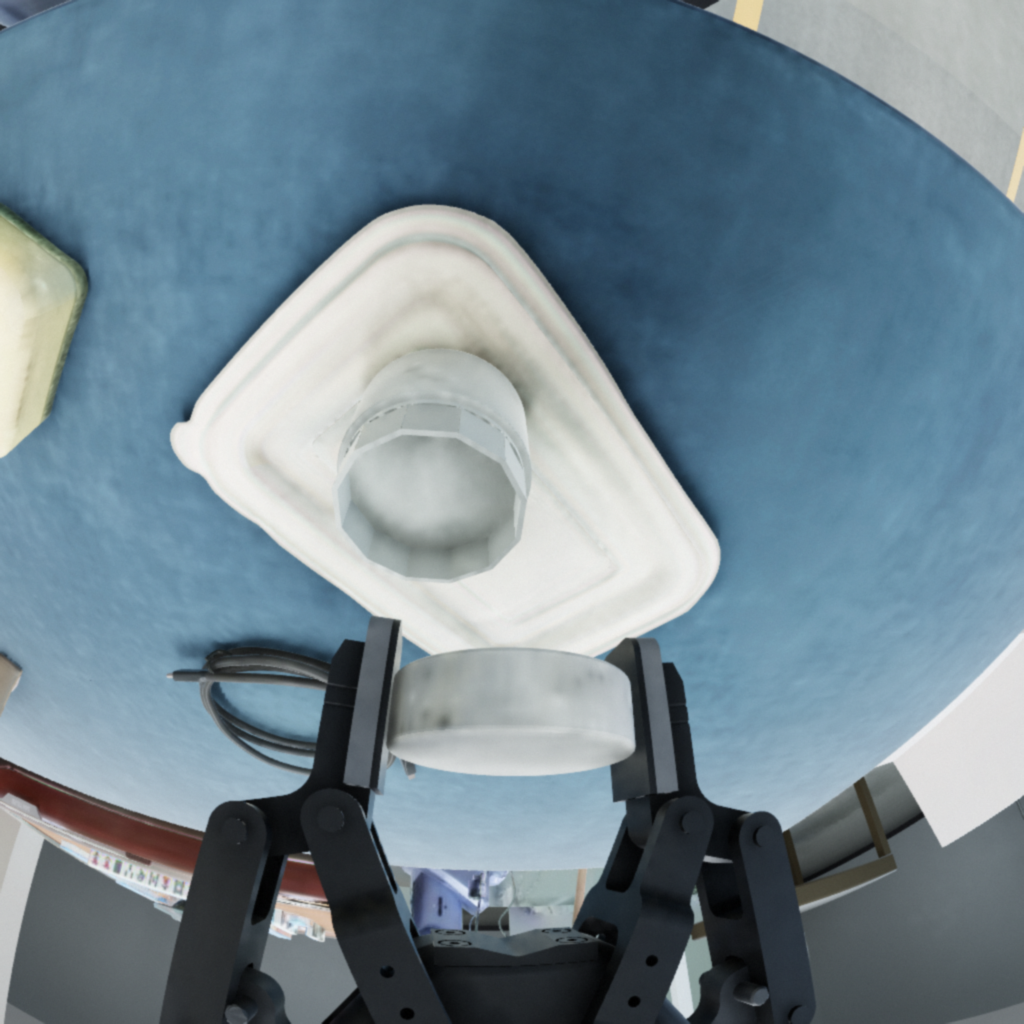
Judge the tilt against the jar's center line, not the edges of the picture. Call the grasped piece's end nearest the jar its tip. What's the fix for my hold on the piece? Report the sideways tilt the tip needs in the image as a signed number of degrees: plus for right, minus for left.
-1.8°

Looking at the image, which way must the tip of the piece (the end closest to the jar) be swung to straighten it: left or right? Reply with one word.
left

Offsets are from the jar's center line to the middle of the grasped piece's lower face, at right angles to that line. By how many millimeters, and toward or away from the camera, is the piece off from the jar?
23.9 mm away from the camera.

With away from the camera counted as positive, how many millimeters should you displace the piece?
-23.9 mm

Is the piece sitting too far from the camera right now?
Yes

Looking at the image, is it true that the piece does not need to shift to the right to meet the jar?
Yes

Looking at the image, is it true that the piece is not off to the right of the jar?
No

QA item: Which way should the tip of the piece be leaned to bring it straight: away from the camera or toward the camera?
The tip should be leaned 14.2° away from the camera.

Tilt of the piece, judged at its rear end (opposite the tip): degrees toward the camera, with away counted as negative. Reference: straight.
-14.2°
